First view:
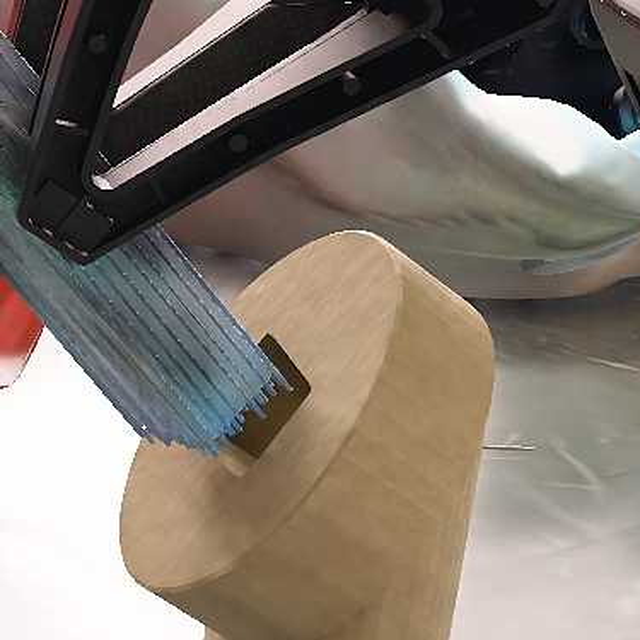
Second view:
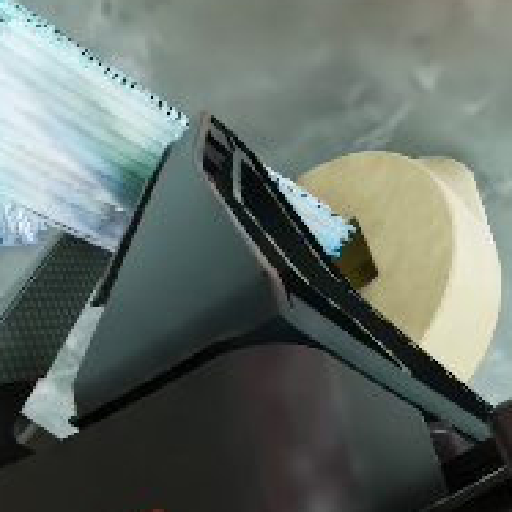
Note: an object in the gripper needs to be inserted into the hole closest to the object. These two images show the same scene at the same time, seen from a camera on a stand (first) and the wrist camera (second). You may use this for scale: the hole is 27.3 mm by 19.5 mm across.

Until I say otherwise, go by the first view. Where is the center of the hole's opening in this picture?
(253, 405)
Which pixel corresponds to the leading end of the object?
(219, 417)
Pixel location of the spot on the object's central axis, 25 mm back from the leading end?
(127, 306)
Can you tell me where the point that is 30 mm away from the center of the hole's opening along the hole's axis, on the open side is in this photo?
(109, 306)
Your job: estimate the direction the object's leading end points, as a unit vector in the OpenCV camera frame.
[0.51, 0.69, 0.51]
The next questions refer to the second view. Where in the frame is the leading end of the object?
(304, 257)
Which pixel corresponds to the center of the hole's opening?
(319, 278)
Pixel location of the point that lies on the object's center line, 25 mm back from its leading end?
(239, 225)
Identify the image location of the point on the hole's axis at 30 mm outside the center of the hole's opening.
(230, 214)
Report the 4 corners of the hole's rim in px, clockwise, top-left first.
(264, 280), (355, 215), (381, 274), (281, 342)
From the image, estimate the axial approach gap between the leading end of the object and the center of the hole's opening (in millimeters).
3.4
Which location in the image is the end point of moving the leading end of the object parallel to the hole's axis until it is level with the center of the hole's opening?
(313, 264)
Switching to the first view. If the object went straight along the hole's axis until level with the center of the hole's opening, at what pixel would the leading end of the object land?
(235, 428)
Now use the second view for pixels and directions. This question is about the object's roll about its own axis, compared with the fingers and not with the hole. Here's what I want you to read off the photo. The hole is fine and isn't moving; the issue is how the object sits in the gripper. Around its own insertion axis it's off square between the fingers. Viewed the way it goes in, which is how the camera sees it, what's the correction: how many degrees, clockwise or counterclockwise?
23 degrees clockwise
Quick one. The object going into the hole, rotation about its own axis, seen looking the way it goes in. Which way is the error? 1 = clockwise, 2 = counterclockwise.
2
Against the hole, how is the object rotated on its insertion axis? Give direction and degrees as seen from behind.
Anticlockwise 21°
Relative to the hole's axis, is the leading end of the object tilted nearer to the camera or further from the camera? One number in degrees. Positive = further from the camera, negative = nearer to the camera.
13
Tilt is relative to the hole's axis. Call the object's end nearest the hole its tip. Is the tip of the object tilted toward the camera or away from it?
away
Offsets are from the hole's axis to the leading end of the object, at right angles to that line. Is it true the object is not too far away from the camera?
No
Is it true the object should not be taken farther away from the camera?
Yes
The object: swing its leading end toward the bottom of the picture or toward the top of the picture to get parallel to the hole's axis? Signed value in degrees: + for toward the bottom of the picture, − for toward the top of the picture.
6
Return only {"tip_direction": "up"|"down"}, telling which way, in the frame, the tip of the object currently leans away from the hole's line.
{"tip_direction": "up"}
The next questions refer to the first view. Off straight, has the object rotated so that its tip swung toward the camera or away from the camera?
Away from the camera
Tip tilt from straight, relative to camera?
2° away from the camera.
